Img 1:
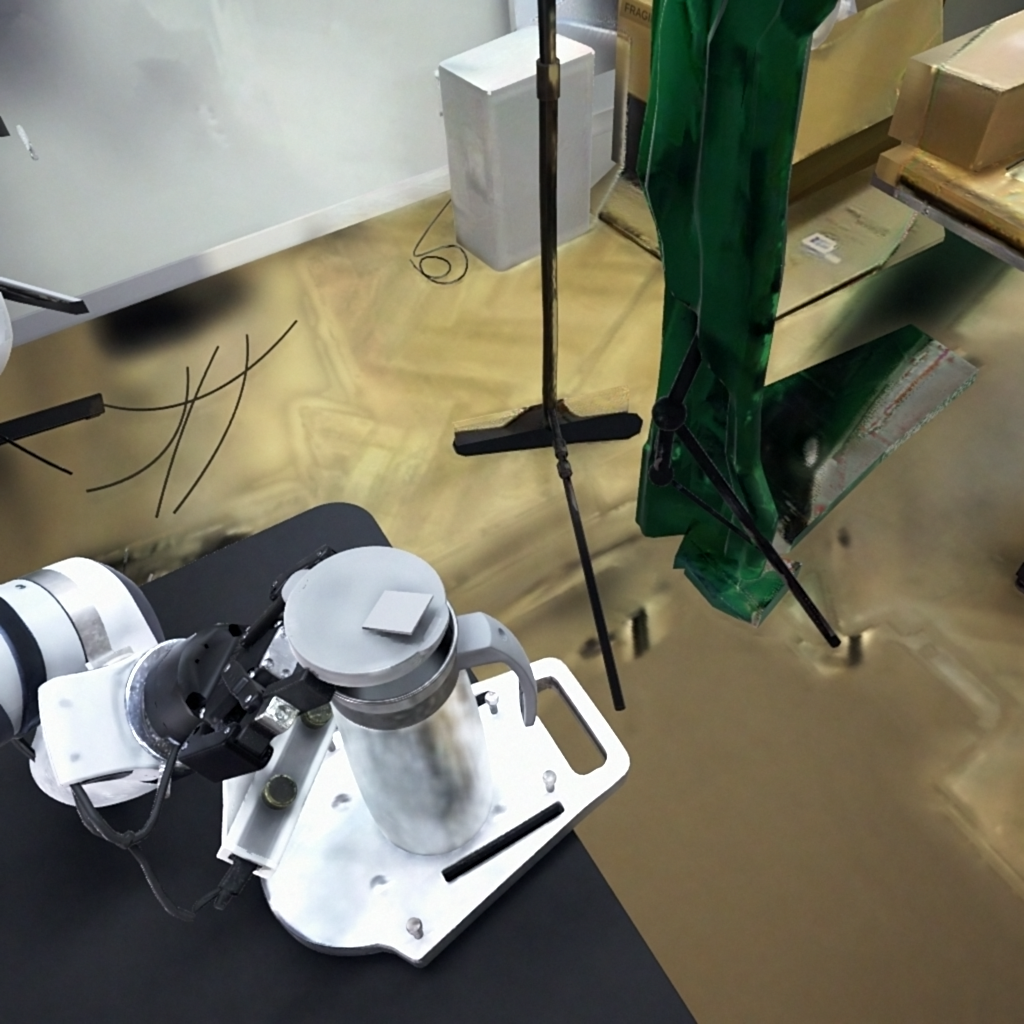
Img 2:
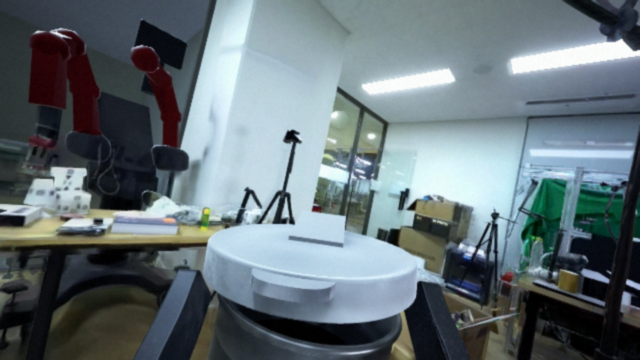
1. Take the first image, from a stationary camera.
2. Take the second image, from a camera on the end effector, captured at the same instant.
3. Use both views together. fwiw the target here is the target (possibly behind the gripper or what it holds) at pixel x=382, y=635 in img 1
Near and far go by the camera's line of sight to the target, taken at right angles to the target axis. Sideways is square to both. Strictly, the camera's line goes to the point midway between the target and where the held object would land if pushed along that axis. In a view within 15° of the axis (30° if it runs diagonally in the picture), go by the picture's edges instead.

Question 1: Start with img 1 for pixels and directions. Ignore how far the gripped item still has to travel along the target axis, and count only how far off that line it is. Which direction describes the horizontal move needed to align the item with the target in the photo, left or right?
Right

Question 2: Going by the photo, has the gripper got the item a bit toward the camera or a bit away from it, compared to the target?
A bit away from the camera, 5.7 mm.

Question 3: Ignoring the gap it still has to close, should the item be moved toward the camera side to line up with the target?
Yes

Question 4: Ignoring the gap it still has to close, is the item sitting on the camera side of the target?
No

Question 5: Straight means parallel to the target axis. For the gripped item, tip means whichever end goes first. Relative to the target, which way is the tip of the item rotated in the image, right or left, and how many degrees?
Left, 3.3 degrees

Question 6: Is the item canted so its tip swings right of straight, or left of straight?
Left

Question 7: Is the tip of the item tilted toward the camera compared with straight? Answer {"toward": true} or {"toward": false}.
{"toward": true}
